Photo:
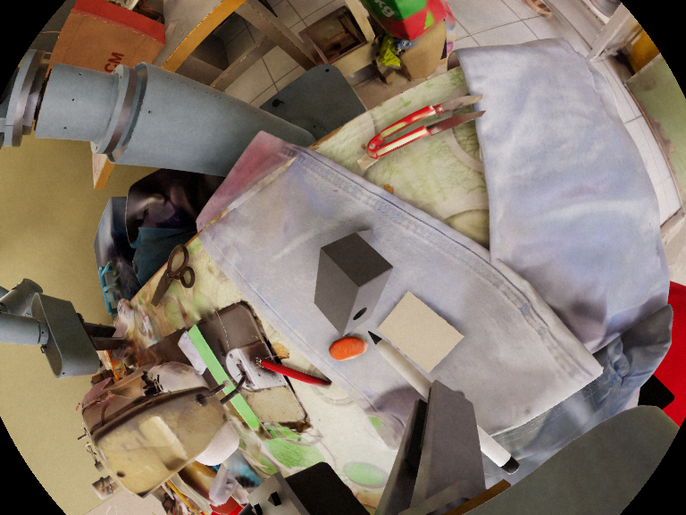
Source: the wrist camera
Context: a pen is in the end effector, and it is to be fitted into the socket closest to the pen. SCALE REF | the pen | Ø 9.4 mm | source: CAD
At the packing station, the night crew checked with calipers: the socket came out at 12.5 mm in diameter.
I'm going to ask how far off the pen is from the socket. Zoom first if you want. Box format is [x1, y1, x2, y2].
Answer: [320, 270, 420, 370]
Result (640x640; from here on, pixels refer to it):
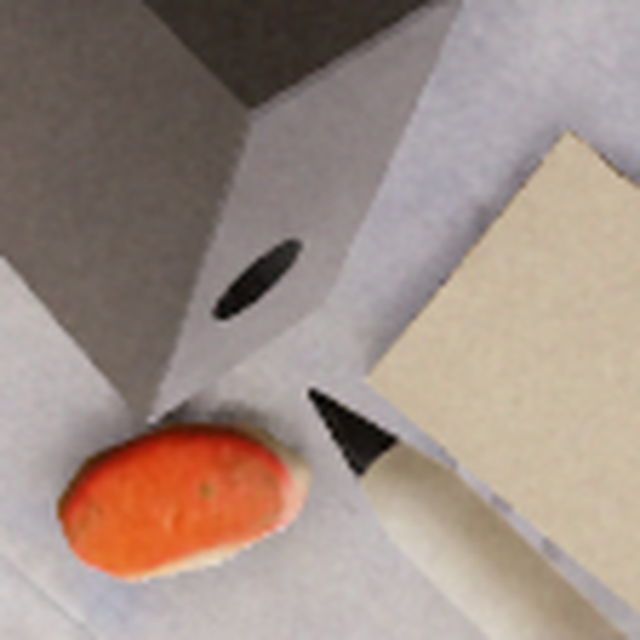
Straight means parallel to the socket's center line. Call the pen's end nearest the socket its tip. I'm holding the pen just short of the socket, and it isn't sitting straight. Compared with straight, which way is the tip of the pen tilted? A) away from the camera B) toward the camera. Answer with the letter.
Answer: A
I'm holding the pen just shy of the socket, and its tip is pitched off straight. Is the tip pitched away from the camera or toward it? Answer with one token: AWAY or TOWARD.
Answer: AWAY
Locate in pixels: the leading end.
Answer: [308, 388]
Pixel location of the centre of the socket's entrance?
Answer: [257, 280]
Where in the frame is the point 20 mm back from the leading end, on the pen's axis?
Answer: [436, 517]
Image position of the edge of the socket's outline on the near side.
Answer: [247, 267]
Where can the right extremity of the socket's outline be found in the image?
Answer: [301, 240]
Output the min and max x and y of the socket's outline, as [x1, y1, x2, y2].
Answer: [213, 238, 301, 320]
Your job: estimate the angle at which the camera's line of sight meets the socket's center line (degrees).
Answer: 74
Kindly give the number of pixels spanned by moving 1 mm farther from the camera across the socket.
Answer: 2.5
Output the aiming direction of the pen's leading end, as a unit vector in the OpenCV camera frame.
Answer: [-0.61, -0.54, 0.58]
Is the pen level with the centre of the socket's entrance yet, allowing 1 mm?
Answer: no
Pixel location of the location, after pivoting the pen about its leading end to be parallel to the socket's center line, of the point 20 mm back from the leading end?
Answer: [435, 525]
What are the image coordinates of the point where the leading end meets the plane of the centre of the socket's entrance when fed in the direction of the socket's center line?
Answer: [230, 303]
